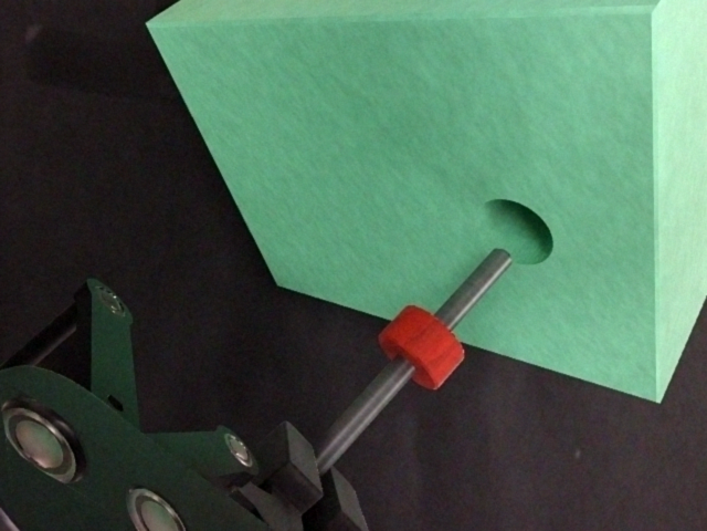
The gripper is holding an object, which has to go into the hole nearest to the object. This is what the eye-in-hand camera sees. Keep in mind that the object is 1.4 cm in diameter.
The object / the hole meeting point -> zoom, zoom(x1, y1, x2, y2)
zoom(357, 130, 707, 480)
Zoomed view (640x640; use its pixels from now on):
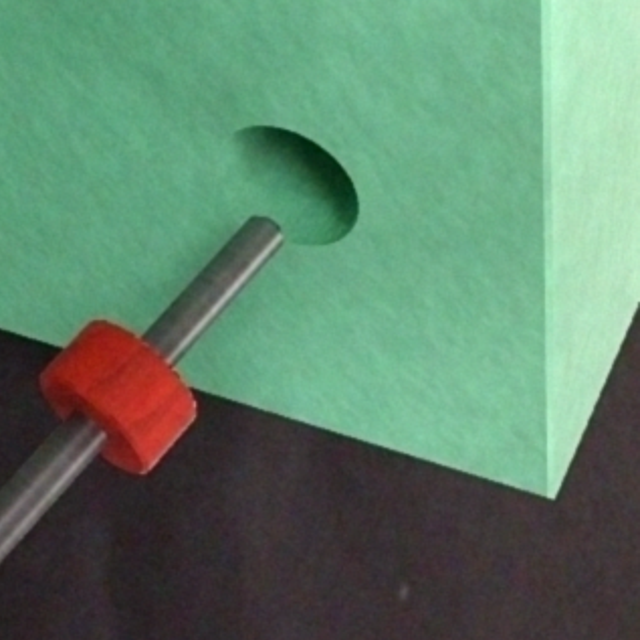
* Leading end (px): [271, 225]
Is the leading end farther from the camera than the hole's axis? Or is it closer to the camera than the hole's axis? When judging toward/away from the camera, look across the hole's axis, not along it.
Closer
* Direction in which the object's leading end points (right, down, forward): [0.68, -0.68, 0.29]
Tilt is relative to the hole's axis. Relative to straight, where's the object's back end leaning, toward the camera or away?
It's leaning away from the camera.
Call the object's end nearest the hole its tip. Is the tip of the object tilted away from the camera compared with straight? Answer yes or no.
no
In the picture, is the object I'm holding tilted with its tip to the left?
No
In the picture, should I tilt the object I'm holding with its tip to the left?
Yes
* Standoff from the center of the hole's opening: 7.6 mm
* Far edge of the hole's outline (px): [257, 227]
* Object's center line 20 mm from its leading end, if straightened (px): [178, 359]
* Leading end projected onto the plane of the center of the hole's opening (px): [302, 180]
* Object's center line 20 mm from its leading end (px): [149, 360]
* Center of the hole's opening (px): [285, 187]
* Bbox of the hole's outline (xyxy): [216, 125, 358, 246]
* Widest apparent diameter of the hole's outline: 156 px
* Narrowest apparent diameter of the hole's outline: 102 px
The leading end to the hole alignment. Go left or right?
Left
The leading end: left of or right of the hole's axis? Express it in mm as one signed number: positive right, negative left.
1.1
